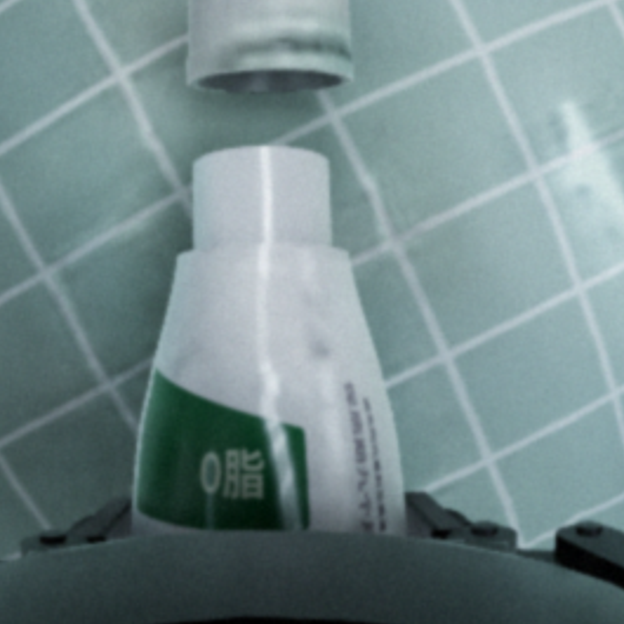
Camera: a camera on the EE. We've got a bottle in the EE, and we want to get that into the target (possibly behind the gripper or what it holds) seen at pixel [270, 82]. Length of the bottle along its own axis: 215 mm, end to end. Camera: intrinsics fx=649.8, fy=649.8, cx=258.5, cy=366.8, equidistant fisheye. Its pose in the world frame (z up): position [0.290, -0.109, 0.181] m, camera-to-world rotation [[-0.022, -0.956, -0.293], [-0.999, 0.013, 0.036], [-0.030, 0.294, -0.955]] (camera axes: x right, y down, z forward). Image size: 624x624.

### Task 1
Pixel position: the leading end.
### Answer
(260, 165)

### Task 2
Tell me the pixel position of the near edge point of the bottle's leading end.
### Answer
(259, 146)

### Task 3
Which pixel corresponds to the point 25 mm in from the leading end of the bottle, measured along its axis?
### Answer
(263, 275)

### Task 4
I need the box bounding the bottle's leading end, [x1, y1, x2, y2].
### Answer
[193, 146, 328, 180]

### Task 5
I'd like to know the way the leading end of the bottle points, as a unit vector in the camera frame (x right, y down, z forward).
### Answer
[-0.02, -1.00, -0.05]

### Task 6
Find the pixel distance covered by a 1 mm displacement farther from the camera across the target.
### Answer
0.6

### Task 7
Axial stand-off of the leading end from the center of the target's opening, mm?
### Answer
19.5 mm

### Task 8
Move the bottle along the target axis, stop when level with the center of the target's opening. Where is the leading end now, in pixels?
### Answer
(258, 79)

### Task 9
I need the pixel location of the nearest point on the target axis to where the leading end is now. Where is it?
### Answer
(272, 165)

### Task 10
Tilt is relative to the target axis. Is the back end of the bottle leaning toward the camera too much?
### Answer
Yes

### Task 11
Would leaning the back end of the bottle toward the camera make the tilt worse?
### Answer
Yes

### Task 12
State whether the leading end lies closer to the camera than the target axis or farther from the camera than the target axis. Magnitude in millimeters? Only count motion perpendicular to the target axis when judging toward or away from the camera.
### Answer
Hard to tell from this view: somewhere between 7.0 mm closer and 8.0 mm farther. A closer look or another angle would help.

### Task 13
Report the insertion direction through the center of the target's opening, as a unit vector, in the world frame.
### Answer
[1.00, 0.00, -0.01]

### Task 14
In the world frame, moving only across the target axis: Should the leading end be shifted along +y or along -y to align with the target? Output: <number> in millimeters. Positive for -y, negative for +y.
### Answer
2.5

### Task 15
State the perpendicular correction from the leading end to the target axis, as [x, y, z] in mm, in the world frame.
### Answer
[0.0, -2.5, -4.3]

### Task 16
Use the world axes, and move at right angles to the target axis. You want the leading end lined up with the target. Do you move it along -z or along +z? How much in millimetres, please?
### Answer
Hard to tell from this view: somewhere between 7.0 mm -z and 8.0 mm +z. A closer look or another angle would help.

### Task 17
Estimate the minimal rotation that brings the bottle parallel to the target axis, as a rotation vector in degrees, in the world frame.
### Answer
[0, -14, -1]
